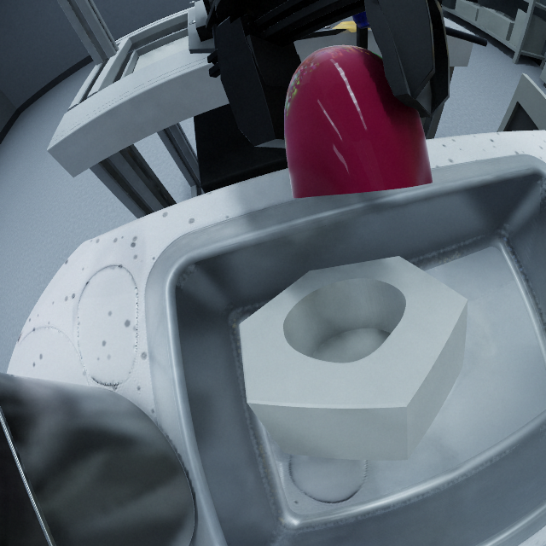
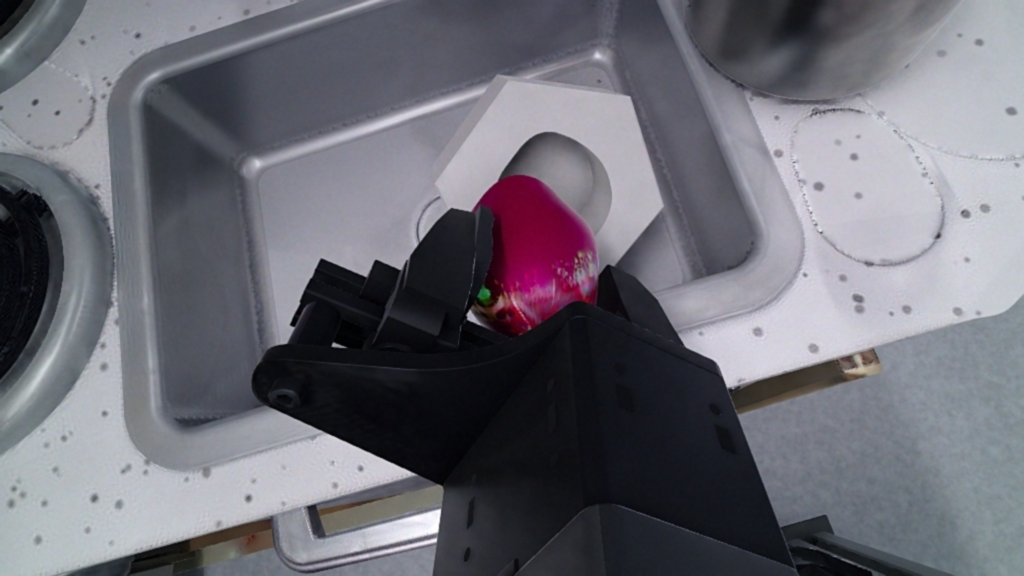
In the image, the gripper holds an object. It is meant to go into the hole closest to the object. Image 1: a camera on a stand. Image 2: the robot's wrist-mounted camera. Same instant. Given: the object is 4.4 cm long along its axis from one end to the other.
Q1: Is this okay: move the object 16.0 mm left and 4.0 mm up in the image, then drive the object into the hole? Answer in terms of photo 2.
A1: Not yet. That move goes the wrong way. Tilt the object's tail end 8° right and 10° up in the image, pivoting on its leading end. Shift the object 16.0 mm right and 4.0 mm up in the image. Then slide it straight in.
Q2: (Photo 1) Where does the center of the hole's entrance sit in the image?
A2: x=342, y=314
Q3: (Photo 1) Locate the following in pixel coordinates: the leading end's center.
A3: x=362, y=188
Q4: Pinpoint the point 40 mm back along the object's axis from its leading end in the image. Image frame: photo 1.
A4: x=335, y=58
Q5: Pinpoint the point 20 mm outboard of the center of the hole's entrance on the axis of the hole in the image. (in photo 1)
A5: x=326, y=262
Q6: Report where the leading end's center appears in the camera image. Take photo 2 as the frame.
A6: x=526, y=243
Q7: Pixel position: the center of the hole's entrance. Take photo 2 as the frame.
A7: x=553, y=196
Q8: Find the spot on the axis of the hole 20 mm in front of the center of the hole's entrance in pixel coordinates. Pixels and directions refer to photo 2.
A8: x=566, y=211
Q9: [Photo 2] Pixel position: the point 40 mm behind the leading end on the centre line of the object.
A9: x=529, y=324
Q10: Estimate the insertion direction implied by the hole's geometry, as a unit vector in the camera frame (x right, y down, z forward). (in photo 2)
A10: [-0.14, -0.39, 0.91]
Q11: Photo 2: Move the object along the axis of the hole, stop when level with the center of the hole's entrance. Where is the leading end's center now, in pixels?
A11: x=509, y=208
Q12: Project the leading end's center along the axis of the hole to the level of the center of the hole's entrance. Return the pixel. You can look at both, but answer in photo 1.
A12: x=387, y=298
